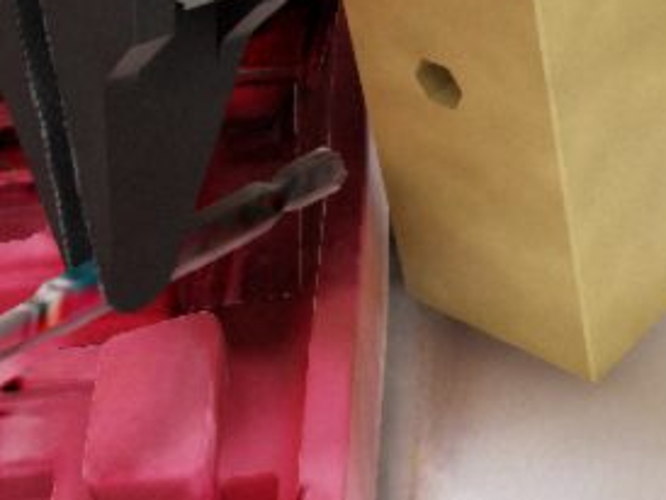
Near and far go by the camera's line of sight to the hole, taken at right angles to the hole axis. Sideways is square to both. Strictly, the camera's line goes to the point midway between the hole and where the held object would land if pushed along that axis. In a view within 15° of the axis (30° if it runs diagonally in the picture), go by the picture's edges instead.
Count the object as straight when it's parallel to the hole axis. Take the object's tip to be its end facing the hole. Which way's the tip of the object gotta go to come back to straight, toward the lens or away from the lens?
Toward

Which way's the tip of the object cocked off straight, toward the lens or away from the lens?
Away

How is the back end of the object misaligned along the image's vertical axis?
Tilted up

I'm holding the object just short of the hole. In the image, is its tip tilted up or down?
Down
